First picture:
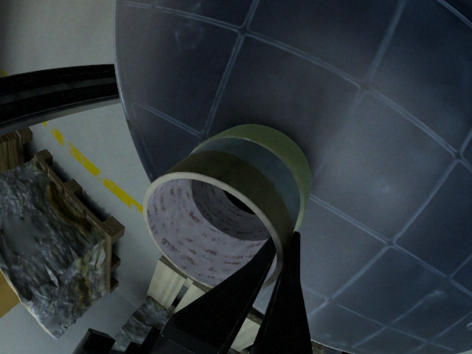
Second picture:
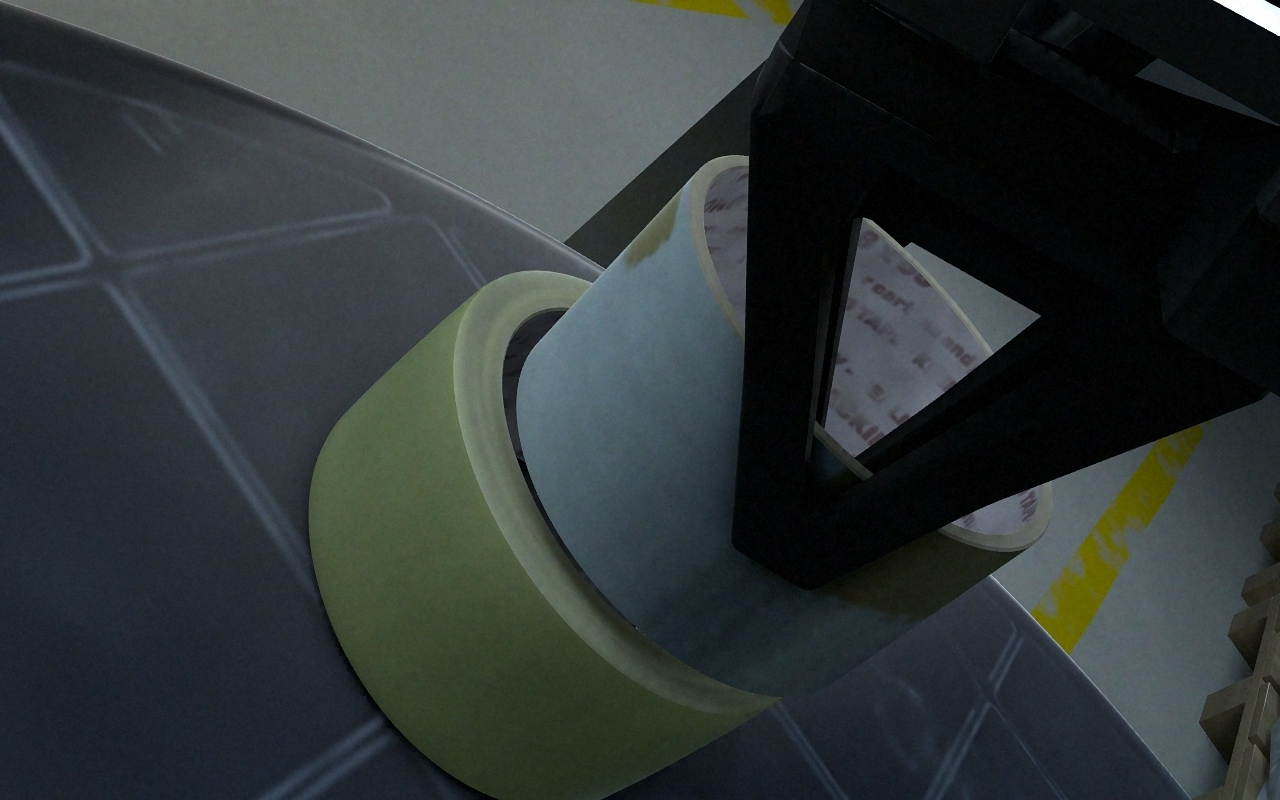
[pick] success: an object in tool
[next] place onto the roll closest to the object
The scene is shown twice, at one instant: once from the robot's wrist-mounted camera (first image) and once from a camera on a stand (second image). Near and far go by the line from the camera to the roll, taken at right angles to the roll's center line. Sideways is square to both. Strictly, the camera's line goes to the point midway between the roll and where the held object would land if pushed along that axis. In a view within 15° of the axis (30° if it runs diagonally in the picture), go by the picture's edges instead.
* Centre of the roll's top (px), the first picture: (236, 202)
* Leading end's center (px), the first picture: (238, 197)
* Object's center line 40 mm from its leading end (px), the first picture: (212, 233)
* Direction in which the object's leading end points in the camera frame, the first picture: [0.38, -0.45, 0.81]
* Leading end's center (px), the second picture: (699, 495)
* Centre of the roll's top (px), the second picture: (656, 474)
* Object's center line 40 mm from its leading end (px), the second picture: (845, 369)
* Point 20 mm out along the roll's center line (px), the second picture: (730, 421)
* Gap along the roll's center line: 5 mm
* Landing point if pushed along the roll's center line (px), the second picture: (680, 509)
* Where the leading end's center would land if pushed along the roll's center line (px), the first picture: (241, 193)

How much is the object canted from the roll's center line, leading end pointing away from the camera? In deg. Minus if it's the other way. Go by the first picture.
-5

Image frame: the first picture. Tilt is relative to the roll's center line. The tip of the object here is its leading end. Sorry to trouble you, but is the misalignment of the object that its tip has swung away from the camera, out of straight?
No

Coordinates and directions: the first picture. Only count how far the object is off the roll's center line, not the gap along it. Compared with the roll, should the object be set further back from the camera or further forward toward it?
Further back

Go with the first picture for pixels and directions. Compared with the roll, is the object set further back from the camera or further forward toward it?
Further forward
